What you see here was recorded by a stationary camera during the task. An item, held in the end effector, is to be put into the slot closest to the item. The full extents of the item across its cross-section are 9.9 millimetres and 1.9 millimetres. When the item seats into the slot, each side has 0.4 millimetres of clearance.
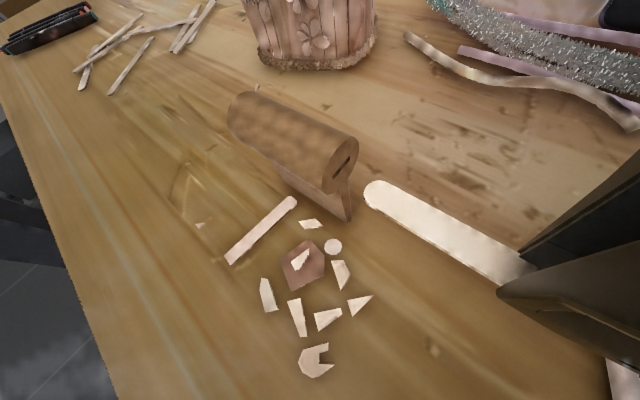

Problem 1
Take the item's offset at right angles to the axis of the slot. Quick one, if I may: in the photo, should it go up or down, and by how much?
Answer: Up, 1.7 mm

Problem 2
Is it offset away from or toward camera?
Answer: Toward
